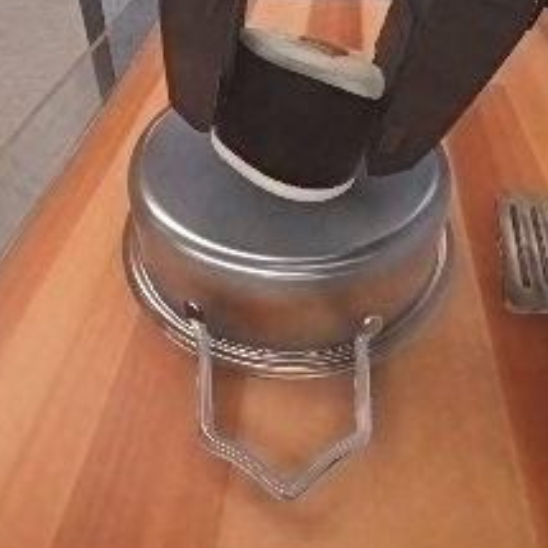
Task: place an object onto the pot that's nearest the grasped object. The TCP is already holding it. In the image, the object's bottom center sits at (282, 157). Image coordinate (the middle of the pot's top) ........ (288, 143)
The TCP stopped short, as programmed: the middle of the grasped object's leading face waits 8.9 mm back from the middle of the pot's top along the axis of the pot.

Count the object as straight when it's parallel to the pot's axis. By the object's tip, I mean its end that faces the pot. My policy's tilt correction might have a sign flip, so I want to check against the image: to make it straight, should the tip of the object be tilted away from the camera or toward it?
The tip should be tilted away from the camera.
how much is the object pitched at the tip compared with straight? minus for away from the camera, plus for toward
+15°
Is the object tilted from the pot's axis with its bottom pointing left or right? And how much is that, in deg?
left, 14°
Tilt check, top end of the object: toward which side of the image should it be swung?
Left
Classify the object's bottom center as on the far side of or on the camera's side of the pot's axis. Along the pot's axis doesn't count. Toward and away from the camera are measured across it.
camera's side
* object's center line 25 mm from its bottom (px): (312, 55)
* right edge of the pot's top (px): (442, 145)
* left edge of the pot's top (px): (137, 140)
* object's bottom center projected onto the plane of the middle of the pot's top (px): (282, 184)
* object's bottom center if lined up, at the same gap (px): (288, 116)
